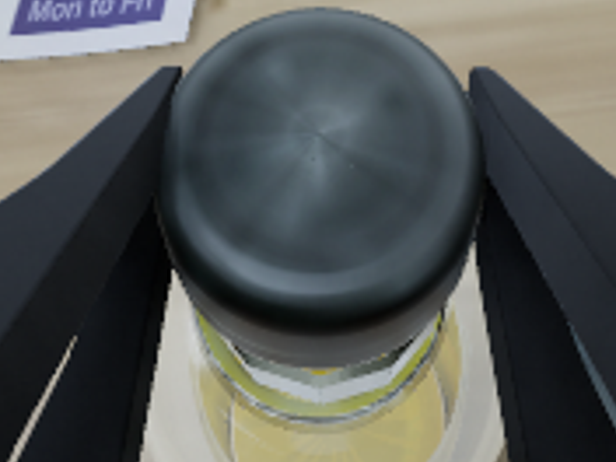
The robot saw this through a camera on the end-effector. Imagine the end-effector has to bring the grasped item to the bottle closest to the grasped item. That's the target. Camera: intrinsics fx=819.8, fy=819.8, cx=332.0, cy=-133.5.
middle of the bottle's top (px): x=321, y=234
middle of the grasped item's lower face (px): x=320, y=197
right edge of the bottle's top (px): x=451, y=220
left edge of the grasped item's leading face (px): x=165, y=211
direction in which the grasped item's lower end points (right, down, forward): [0.00, 0.71, 0.71]
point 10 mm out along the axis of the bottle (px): x=319, y=211
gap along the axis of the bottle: 0.36 cm
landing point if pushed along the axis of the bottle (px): x=320, y=205
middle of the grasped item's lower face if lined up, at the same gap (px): x=321, y=226
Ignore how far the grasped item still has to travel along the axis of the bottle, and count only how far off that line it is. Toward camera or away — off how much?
3.8 mm away from the camera.
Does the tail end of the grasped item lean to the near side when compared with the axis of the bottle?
no
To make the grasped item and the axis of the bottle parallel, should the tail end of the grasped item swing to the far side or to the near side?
near side
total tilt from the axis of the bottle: 5°
